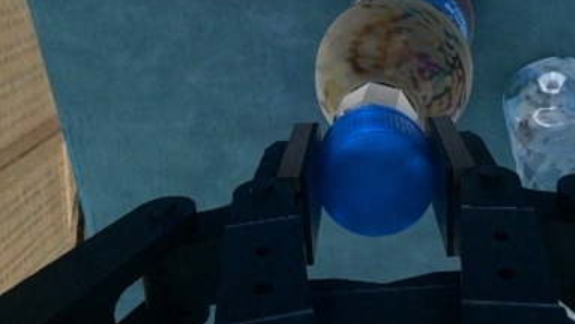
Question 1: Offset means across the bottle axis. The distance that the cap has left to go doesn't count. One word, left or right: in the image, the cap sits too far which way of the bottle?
right

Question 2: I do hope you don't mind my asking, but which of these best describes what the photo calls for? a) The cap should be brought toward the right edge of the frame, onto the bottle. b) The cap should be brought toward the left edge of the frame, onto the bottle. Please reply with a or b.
b

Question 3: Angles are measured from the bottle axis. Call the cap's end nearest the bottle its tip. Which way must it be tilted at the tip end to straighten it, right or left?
right

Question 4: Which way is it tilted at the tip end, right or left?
left

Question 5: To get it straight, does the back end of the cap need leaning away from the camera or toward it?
Away from the camera

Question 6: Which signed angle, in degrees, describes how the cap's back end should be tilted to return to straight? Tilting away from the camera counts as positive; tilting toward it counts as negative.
+8°

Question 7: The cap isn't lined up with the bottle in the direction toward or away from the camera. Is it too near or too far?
Too far

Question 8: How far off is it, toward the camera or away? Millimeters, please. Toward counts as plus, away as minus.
-1.1 mm
